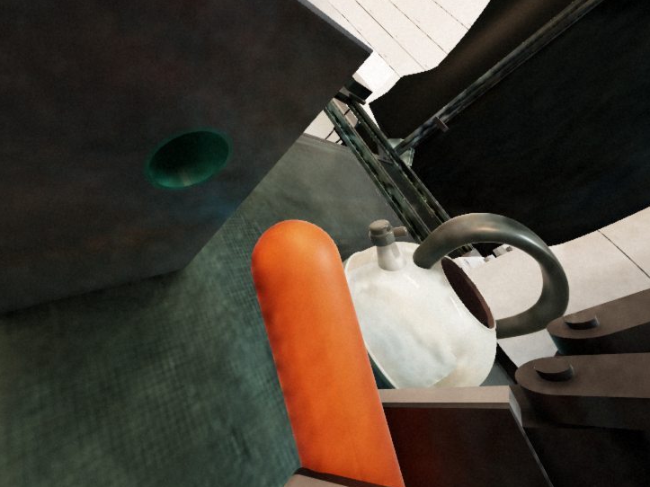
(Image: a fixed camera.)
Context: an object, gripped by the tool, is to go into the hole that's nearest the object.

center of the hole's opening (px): (191, 161)
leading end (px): (283, 220)
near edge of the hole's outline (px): (174, 138)
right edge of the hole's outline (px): (228, 143)
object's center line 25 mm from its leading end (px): (314, 335)
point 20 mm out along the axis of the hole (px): (220, 222)
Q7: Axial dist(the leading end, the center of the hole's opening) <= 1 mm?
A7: no
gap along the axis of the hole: 29.8 mm
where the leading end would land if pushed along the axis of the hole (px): (227, 122)
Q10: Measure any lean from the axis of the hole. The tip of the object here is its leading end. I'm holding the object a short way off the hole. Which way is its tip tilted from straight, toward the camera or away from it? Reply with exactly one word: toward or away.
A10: toward
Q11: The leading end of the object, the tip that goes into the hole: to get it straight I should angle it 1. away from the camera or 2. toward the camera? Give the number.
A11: 1
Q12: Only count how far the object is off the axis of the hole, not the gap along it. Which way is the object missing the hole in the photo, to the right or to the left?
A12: It's missing it to the right.
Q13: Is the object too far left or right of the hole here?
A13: right
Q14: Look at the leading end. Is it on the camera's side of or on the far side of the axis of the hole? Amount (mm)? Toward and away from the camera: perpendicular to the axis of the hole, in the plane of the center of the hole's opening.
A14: 8.2 mm to the camera's side
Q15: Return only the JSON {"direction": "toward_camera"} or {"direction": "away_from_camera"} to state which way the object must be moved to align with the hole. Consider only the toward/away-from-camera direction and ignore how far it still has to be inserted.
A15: {"direction": "away_from_camera"}
